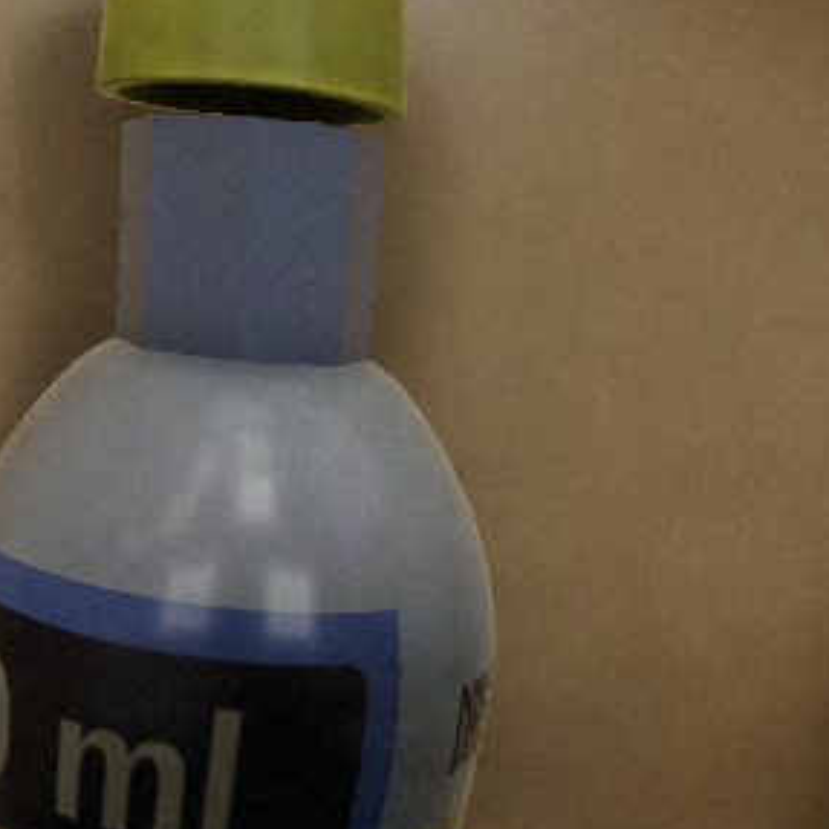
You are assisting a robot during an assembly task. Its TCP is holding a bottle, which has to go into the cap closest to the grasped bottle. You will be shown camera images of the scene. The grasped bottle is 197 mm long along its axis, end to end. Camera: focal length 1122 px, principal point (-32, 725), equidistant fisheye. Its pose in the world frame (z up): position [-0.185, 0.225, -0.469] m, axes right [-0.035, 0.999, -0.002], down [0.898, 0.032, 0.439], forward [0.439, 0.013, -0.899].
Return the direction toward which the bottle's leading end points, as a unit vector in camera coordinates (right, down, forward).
[0.01, -0.90, -0.43]
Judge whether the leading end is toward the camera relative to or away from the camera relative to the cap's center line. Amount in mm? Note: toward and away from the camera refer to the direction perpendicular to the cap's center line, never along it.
Can't tell exactly from this view: probably between 12.0 mm toward and 0.0 mm. I'd look again from closer, or from another side.
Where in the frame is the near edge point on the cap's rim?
(250, 86)
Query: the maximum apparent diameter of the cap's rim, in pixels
273
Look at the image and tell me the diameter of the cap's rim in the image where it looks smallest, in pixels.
30
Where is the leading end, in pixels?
(253, 129)
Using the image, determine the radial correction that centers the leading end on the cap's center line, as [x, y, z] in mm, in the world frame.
[0.0, -0.1, -1.6]
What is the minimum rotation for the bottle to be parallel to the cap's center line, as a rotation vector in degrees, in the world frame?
[0, 0, -1]
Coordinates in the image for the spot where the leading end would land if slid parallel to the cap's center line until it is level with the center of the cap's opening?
(254, 102)
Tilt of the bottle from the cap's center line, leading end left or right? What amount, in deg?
1° left
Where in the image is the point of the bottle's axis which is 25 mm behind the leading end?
(241, 352)
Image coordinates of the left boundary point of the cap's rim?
(114, 93)
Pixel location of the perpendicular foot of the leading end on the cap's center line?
(248, 130)
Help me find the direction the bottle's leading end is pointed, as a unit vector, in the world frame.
[-1.00, -0.02, 0.00]
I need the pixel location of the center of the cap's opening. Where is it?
(250, 103)
